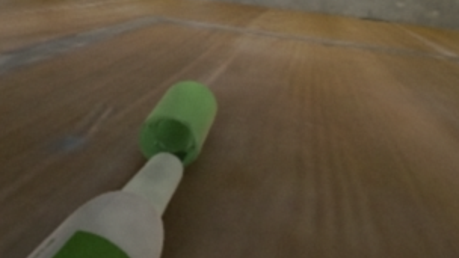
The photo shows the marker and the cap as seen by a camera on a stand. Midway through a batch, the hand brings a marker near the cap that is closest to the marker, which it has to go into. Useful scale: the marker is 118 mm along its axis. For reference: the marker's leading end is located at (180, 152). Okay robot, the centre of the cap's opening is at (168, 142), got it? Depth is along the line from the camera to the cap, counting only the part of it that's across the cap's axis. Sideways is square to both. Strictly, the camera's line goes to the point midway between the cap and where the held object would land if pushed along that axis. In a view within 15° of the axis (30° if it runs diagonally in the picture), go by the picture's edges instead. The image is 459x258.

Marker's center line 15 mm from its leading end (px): (156, 188)
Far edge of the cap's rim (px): (158, 163)
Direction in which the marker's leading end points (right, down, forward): [0.16, -0.31, 0.94]
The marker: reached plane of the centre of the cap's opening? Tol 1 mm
Yes
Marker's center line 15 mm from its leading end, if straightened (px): (162, 190)
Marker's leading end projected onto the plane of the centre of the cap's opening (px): (181, 151)
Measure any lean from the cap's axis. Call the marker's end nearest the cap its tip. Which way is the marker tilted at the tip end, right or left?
Right
